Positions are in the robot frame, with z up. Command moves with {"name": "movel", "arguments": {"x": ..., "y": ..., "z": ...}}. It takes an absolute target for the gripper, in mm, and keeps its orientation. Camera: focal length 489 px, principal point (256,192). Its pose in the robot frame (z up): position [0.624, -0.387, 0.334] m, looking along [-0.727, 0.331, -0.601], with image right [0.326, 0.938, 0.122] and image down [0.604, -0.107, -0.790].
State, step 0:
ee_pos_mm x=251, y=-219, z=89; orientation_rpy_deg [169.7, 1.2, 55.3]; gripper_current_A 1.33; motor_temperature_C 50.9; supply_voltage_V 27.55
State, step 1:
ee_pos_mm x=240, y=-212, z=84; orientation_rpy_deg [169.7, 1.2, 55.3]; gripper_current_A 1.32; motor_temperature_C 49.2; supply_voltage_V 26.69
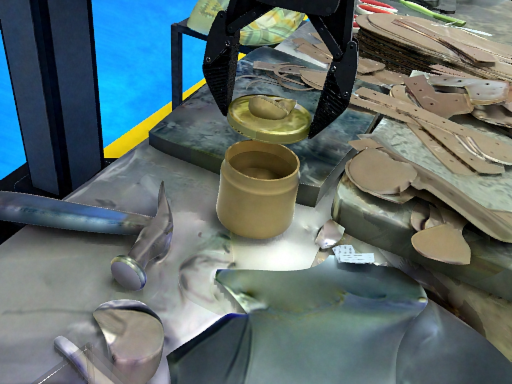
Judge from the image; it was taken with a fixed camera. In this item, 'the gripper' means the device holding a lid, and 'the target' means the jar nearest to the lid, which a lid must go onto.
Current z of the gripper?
84 mm
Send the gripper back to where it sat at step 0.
{"name": "movel", "arguments": {"x": 251, "y": -219, "z": 89}}
